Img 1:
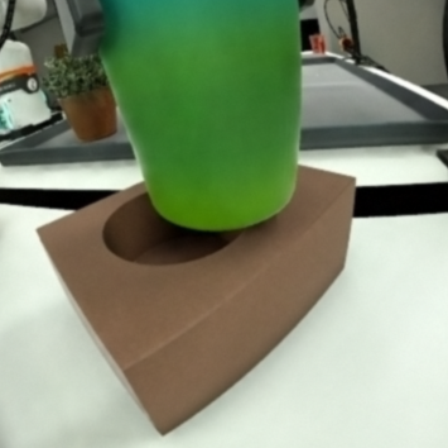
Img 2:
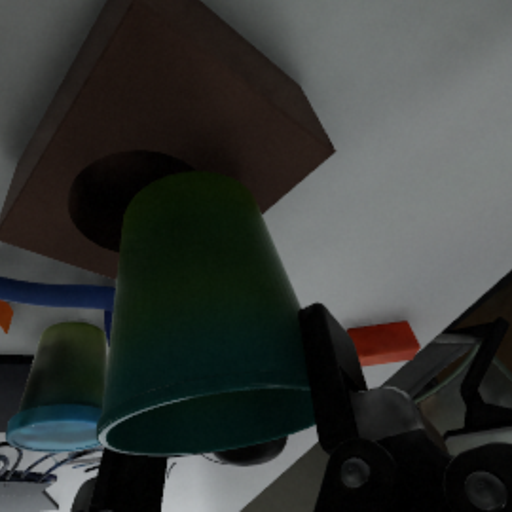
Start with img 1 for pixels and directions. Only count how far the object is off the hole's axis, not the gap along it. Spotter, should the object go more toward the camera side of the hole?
No
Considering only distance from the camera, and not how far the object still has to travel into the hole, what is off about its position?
It is too close to the camera
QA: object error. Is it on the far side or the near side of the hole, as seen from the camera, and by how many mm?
Near side, 3 mm
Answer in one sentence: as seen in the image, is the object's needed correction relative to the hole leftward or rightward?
Its needed correction is leftward.
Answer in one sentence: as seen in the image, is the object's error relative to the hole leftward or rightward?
Its error is rightward.
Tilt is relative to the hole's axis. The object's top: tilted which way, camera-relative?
Toward the camera.
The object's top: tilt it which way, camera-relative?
Away from the camera.
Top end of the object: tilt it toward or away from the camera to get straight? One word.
away
